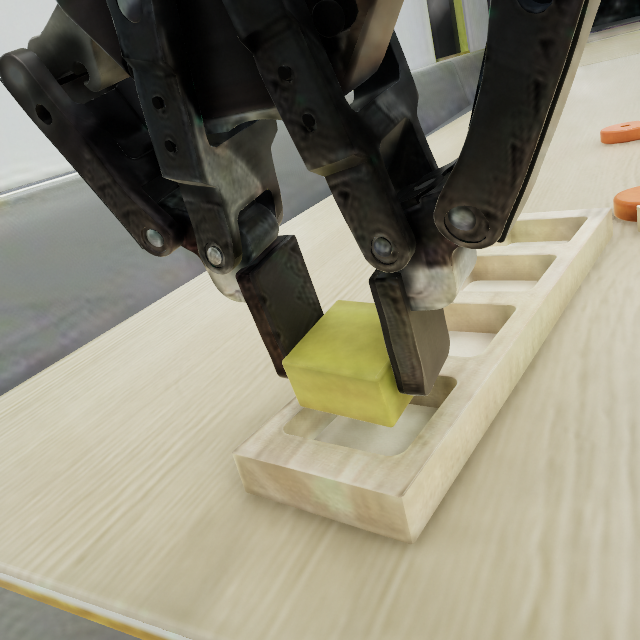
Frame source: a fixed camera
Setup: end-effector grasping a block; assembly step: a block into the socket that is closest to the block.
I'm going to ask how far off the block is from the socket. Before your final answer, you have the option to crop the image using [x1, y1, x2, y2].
[220, 270, 500, 550]
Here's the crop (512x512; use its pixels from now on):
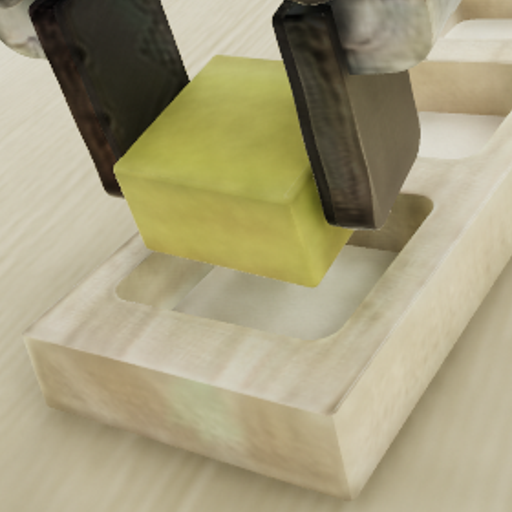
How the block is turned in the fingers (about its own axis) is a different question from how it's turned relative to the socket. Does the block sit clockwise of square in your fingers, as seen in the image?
Yes
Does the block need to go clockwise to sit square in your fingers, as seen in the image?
No
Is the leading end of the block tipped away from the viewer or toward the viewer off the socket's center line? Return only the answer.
Away
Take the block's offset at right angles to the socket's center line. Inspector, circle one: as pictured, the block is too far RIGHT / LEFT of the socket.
Right
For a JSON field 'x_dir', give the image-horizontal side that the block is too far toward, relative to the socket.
right
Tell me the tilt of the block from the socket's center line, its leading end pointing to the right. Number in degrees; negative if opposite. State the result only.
4
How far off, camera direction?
4 mm too far from the camera.
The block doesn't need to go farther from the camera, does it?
No, it doesn't.
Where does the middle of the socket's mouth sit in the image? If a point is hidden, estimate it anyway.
[276, 245]
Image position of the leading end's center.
[275, 204]
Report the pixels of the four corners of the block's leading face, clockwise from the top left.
[241, 133], [405, 156], [317, 293], [144, 251]
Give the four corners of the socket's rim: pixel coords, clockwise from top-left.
[103, 295], [238, 173], [445, 197], [327, 344]
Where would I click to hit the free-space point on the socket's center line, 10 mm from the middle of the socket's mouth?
[262, 190]
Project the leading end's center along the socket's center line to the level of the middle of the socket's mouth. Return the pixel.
[281, 232]
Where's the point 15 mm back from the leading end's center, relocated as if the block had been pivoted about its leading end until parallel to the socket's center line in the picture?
[254, 119]
